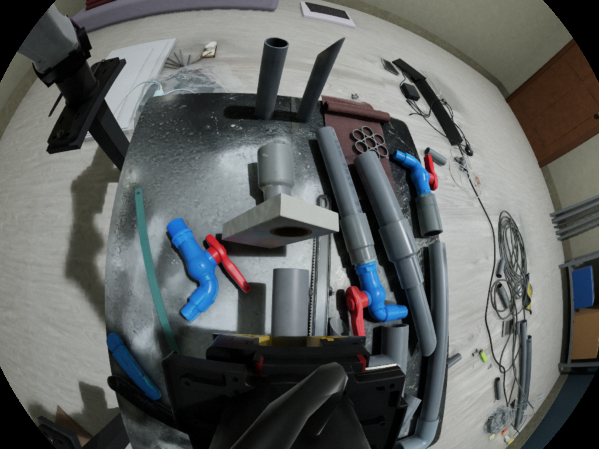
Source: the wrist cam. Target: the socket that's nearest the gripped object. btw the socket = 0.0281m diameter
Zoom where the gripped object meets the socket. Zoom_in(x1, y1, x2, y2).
zoom_in(220, 210, 380, 370)
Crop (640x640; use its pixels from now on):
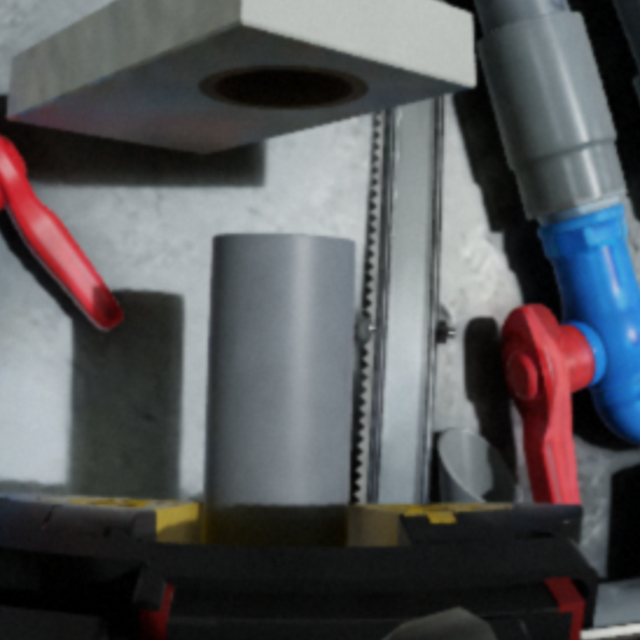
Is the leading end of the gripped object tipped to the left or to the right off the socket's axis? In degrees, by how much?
2° right
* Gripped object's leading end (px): [284, 239]
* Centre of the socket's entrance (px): [283, 89]
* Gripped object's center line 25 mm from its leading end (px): [279, 369]
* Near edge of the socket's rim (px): [283, 69]
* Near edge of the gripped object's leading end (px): [284, 233]
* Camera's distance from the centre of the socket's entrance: 18.4 cm
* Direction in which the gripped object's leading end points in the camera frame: [0.03, -0.96, 0.28]
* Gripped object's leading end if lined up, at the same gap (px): [282, 241]
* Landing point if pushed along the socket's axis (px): [285, 85]
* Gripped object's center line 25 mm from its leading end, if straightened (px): [283, 370]
